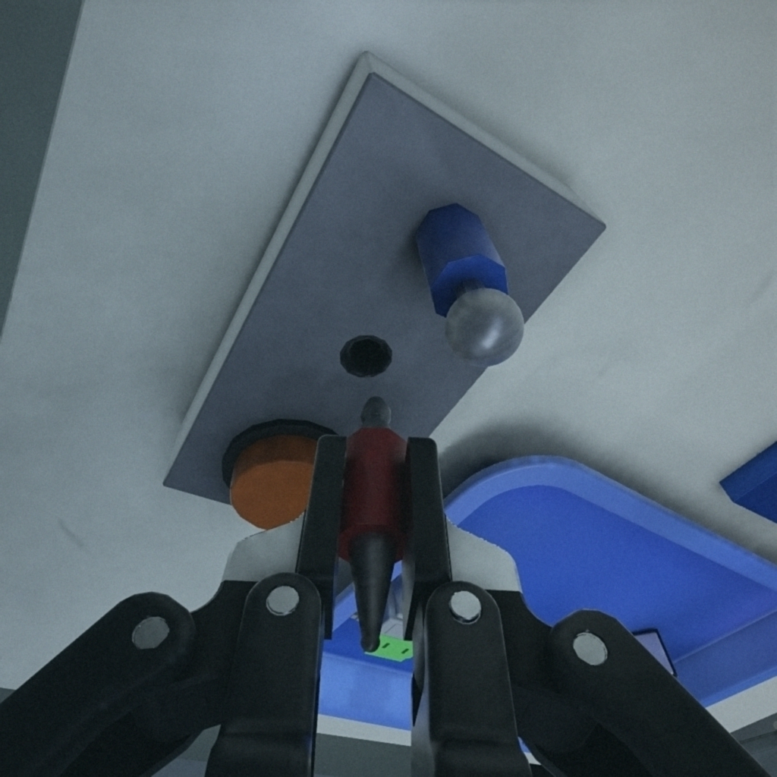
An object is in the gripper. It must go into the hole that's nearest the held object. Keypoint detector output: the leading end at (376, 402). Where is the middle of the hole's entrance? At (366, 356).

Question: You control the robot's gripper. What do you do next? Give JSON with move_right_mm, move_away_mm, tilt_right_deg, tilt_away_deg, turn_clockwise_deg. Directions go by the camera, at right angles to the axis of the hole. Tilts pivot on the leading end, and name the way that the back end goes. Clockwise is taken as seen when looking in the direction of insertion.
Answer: {"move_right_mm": -1.7, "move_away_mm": -4.8, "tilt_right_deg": 4, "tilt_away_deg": 0, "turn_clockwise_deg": 0}
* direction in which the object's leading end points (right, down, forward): [0.00, -0.64, 0.77]
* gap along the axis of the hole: 15 mm
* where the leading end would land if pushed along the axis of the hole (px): (373, 369)
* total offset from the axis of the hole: 5 mm
